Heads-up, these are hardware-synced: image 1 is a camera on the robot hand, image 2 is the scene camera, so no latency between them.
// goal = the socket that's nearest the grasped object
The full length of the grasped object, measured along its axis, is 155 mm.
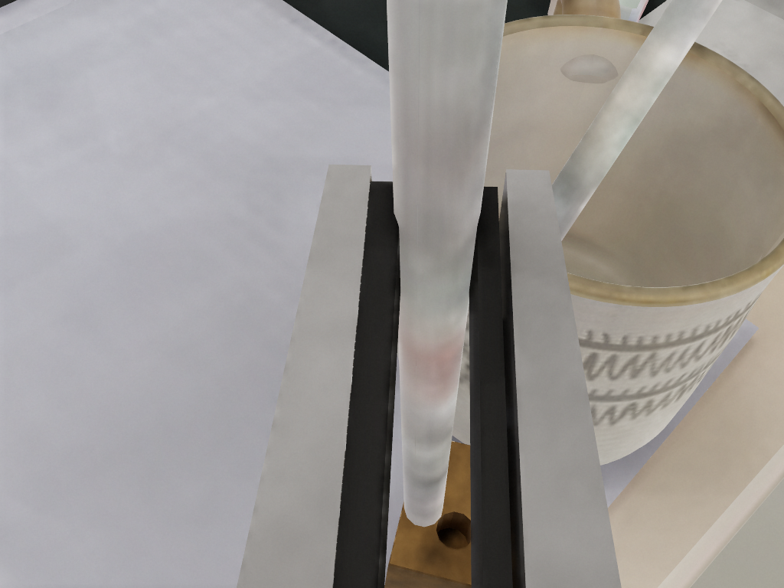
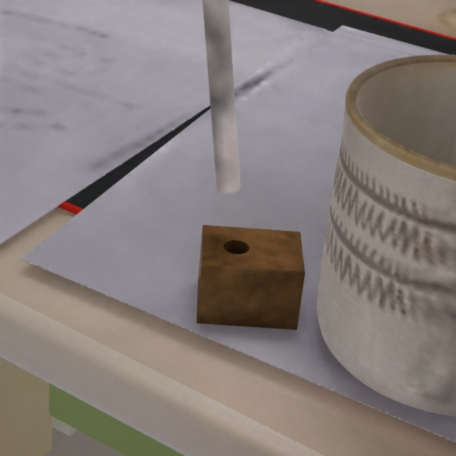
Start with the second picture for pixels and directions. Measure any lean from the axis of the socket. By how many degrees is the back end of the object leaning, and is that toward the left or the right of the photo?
8.6°, toward the left.
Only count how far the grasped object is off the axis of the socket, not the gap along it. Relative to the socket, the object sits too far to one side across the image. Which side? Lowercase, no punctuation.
left
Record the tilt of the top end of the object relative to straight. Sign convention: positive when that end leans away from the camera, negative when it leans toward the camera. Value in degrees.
2.3°
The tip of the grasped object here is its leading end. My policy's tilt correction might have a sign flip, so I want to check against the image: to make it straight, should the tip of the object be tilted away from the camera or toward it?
The tip should be tilted away from the camera.
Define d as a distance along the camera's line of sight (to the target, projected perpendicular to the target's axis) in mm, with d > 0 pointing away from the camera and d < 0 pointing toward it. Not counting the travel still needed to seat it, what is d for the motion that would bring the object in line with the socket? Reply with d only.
-8
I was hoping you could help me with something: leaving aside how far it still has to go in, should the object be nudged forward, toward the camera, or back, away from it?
forward
